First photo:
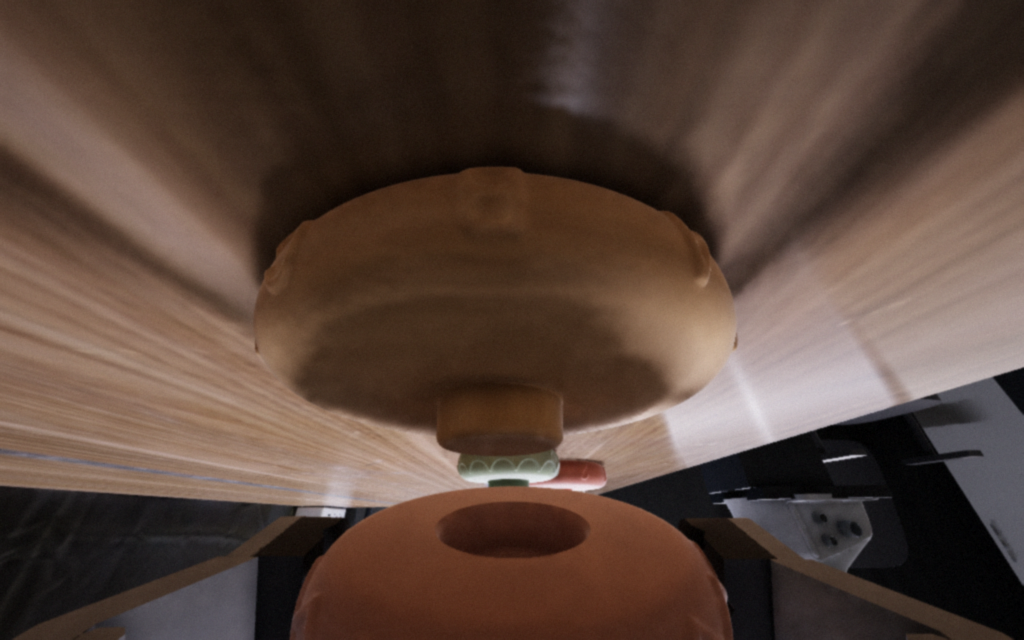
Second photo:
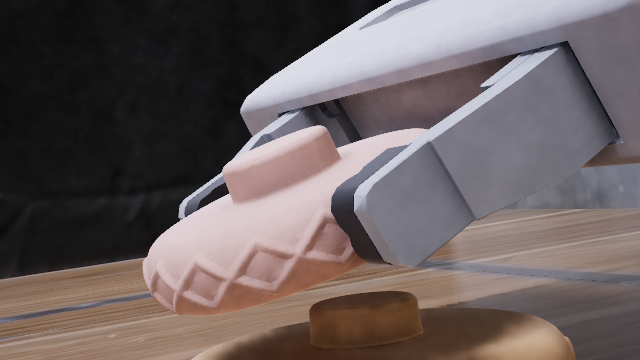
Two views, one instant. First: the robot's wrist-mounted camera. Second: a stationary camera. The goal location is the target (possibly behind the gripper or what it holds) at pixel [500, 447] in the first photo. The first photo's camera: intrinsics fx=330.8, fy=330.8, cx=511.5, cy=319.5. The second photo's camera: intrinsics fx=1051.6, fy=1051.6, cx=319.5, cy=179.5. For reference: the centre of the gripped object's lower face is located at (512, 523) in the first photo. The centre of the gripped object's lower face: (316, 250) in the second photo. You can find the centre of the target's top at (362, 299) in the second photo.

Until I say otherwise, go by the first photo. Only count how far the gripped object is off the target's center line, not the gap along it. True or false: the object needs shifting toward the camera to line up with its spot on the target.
True
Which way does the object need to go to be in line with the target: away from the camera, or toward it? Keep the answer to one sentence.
It needs to go toward the camera.
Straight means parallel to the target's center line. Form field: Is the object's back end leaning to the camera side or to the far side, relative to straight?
The back end leans 17° to the far side.
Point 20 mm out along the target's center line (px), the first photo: (499, 569)
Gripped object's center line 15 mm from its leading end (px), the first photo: (512, 607)
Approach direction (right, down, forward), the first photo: [-0.01, -0.86, 0.52]
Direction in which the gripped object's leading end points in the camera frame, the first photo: [0.00, -0.97, 0.24]
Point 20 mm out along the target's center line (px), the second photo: (352, 215)
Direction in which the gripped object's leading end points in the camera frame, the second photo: [0.38, 0.91, 0.14]
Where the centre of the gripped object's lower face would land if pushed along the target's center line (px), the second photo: (323, 308)
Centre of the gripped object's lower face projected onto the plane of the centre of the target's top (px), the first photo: (511, 456)
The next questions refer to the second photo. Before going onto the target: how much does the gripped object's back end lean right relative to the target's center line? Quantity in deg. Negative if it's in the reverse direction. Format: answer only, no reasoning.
-16
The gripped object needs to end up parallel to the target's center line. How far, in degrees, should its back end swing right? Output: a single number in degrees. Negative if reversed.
16
